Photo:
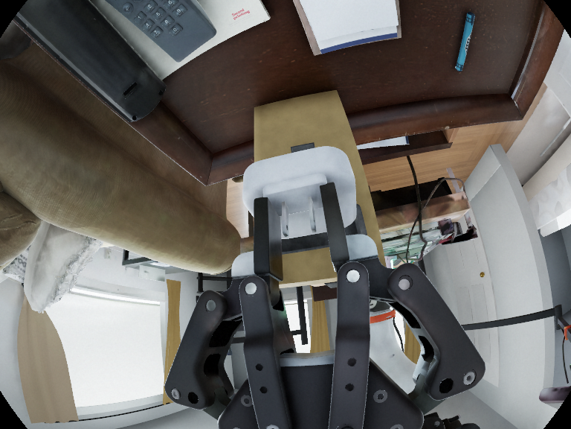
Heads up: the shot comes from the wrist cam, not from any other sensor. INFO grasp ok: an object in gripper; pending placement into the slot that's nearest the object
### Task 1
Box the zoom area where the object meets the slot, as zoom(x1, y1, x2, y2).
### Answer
zoom(170, 140, 350, 320)
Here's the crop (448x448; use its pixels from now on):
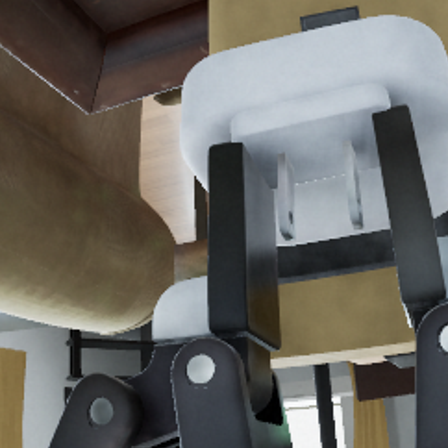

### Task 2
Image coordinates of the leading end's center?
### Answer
(351, 203)

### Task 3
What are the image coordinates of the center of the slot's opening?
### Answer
(359, 223)

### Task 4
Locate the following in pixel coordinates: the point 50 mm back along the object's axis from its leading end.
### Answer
(309, 96)

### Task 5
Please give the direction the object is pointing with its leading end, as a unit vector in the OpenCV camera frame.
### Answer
[0.26, 0.46, 0.85]

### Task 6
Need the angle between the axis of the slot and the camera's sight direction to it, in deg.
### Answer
19 degrees

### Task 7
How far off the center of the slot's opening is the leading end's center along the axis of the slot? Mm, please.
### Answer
11 mm

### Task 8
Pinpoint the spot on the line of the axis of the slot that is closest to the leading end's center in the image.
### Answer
(355, 211)

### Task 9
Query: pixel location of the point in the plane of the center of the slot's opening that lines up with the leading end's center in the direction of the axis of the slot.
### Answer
(355, 215)

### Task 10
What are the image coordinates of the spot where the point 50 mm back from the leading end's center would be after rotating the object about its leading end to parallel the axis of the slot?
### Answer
(319, 118)

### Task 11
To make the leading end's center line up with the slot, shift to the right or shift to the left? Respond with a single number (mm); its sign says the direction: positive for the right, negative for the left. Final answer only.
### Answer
0

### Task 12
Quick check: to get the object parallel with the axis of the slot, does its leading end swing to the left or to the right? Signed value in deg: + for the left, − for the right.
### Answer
0

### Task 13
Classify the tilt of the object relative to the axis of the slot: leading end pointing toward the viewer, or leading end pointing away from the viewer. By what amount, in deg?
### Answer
toward, 7 degrees

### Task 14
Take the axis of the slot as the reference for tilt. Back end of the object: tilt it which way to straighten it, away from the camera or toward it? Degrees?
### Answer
Toward the camera, 7°

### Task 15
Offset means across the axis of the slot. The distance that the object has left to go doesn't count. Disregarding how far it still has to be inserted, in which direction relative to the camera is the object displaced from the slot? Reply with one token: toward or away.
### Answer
away
